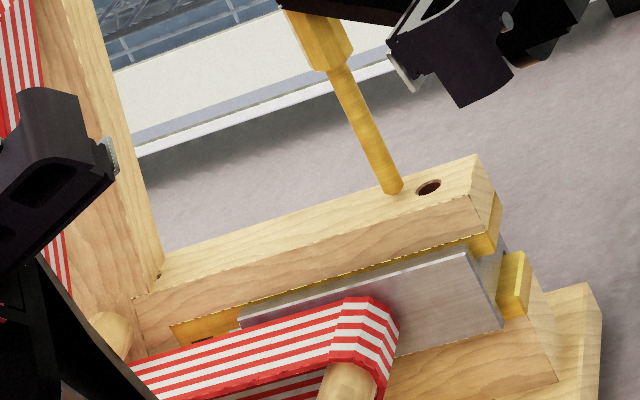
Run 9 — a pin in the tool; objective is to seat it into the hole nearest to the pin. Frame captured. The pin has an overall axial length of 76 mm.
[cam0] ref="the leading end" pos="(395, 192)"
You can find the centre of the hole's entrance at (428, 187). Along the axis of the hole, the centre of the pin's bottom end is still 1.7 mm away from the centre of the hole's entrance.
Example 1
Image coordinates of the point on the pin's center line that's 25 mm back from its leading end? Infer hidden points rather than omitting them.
(359, 115)
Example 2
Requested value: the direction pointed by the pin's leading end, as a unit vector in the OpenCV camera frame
[0.41, 0.80, 0.45]
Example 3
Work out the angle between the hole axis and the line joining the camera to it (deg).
65
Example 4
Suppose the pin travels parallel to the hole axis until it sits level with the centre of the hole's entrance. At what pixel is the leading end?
(398, 197)
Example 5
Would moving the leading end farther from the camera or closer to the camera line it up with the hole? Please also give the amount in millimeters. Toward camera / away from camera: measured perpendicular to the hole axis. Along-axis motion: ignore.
2.6 mm closer
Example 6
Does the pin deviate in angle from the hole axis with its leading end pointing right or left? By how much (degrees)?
1° left
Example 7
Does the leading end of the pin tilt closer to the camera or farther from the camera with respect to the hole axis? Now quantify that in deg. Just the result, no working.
3° farther
